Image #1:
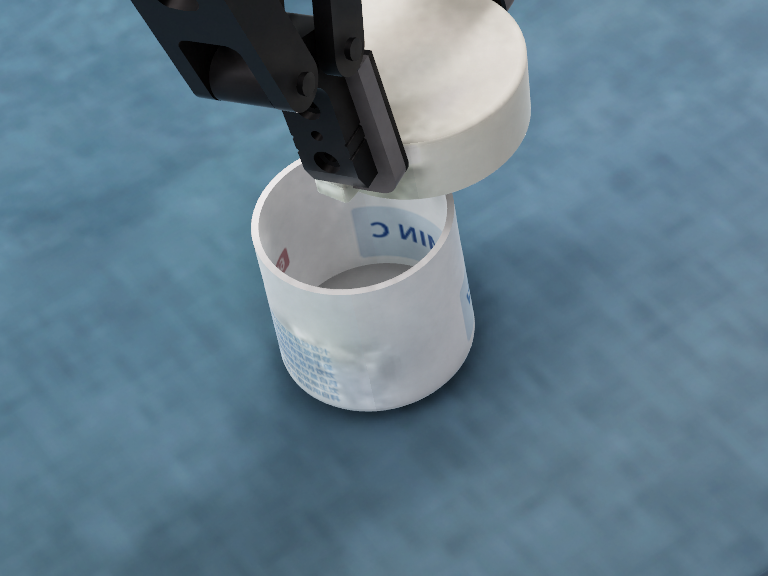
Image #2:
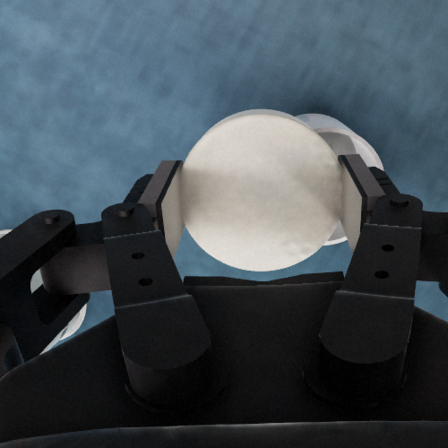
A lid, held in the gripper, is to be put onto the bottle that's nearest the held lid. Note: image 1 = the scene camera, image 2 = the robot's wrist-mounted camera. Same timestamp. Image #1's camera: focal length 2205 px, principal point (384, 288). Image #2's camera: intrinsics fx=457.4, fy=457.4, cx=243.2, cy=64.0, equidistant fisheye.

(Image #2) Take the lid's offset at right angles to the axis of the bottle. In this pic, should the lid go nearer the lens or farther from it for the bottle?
Farther
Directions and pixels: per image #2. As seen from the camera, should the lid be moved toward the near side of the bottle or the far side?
far
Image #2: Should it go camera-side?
No.
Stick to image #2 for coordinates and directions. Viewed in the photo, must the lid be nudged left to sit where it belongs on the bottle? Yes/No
No
